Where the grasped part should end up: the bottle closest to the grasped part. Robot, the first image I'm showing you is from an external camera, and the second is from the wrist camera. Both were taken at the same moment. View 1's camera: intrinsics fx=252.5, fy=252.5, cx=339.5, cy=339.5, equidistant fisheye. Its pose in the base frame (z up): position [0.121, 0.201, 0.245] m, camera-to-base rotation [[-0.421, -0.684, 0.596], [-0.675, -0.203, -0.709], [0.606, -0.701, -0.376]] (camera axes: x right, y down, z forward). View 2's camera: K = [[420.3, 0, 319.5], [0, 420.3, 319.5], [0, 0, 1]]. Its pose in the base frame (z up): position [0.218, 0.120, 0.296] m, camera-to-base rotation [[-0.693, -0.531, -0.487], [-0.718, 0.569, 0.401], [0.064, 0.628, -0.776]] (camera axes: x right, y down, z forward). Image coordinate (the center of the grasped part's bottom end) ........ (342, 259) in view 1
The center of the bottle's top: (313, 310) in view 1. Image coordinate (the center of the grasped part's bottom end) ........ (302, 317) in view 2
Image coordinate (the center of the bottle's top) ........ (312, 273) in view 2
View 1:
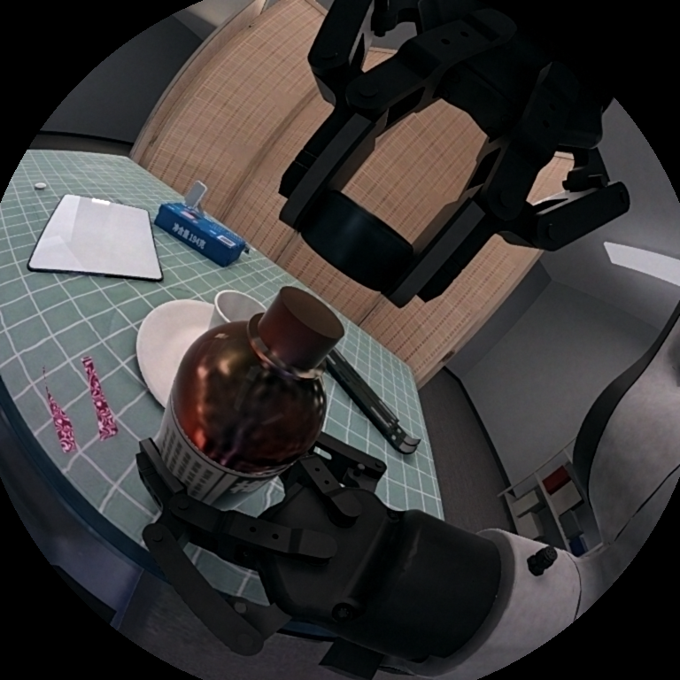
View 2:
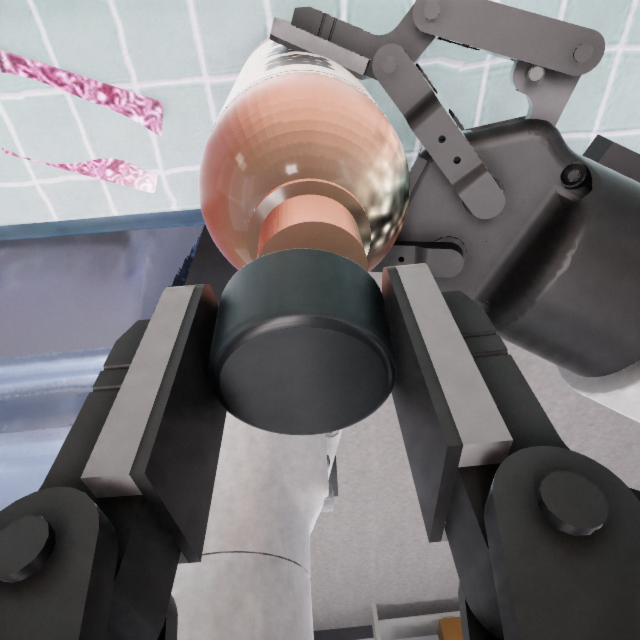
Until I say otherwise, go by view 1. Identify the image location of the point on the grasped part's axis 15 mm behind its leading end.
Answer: (372, 220)
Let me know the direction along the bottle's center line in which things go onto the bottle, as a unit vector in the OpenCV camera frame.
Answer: [-0.61, 0.70, 0.38]
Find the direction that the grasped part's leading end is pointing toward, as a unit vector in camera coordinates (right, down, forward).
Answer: [-0.58, 0.69, 0.43]
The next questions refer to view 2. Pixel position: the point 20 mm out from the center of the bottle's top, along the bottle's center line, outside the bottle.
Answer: (317, 331)
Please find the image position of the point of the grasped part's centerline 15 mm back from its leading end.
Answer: (303, 380)
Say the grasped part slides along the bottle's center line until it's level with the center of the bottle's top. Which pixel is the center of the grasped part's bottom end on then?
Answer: (300, 266)
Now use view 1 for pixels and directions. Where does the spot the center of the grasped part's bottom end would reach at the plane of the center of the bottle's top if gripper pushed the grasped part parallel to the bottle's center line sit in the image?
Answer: (308, 303)
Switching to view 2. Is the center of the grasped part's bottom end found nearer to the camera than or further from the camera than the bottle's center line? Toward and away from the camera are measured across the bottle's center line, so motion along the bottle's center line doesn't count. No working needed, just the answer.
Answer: nearer
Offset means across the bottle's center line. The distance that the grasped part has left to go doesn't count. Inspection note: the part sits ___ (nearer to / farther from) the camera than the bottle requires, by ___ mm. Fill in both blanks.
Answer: Nearer to, 2.1 mm
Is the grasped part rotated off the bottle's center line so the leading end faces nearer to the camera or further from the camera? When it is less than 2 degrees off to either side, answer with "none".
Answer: nearer
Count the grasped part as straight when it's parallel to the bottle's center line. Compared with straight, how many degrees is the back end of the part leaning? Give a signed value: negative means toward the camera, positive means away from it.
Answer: +3°
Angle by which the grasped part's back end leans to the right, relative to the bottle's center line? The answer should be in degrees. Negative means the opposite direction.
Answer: -1
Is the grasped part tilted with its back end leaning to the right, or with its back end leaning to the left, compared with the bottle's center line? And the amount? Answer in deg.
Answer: left, 1 degree
